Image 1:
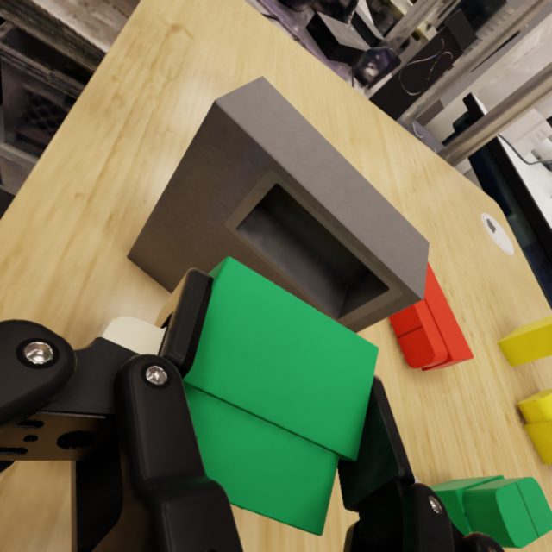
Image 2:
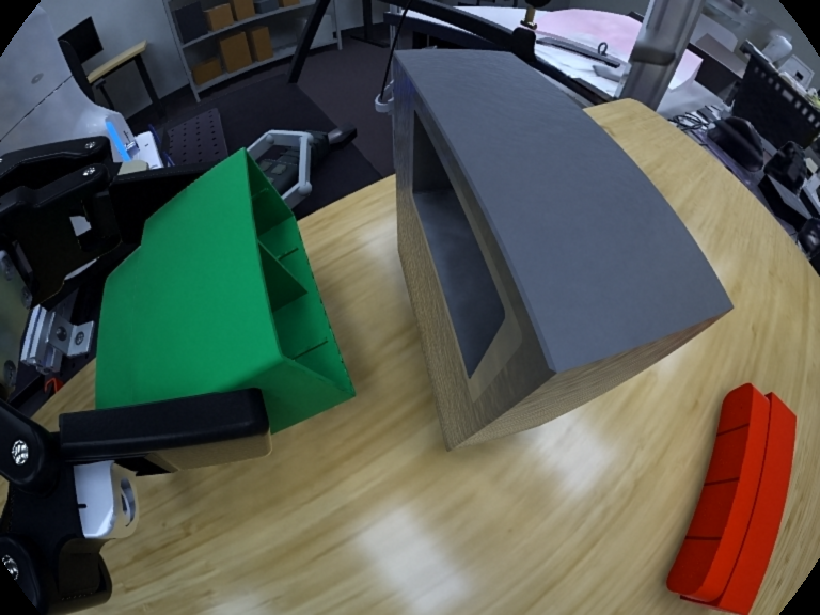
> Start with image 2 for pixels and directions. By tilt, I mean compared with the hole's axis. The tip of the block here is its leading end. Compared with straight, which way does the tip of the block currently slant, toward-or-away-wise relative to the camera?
Toward the camera
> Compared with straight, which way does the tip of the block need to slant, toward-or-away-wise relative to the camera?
Away from the camera
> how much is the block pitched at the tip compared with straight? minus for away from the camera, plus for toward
+2°
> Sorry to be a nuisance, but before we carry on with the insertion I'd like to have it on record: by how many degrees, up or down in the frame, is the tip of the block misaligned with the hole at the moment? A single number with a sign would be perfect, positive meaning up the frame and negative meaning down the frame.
+18°
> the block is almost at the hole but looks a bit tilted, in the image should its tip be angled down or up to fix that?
its tip should be angled down.
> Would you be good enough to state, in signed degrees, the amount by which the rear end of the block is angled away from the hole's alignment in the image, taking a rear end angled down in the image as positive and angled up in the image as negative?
+18°
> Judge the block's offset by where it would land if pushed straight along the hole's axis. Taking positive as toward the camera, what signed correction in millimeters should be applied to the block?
-2 mm
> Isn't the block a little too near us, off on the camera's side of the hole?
Yes
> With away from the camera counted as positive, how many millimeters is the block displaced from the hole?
-2 mm
